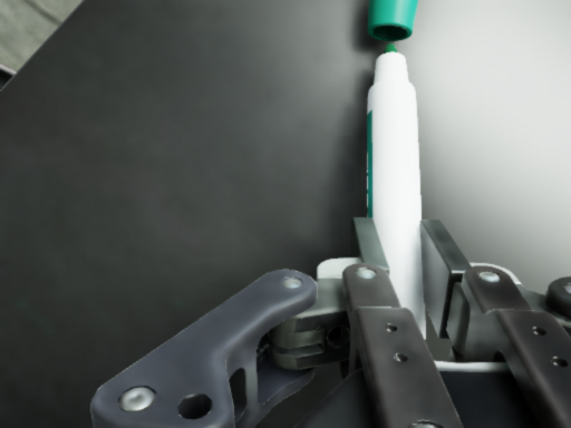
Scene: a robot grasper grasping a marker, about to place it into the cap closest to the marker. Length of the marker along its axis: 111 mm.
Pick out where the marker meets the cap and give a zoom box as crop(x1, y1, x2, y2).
crop(280, 0, 470, 190)
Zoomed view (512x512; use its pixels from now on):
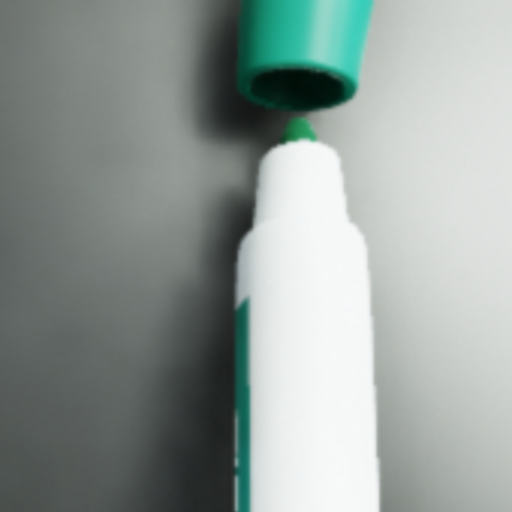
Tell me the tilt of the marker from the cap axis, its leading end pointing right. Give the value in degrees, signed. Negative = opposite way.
-7
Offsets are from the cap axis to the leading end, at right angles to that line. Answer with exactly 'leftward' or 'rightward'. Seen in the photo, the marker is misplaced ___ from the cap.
rightward
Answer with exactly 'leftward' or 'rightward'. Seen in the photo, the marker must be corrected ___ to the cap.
leftward
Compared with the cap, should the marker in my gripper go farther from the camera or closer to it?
It should go closer to the camera.
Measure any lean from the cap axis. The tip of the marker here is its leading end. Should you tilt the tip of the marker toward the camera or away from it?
toward
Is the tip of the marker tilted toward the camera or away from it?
away
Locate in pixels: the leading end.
[298, 123]
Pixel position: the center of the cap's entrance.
[296, 89]
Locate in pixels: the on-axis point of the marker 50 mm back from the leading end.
[305, 438]
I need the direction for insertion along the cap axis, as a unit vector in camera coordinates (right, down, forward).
[0.14, -0.99, 0.05]
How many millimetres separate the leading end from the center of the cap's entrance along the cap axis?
2.7 mm
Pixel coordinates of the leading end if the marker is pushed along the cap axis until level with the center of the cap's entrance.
[300, 104]
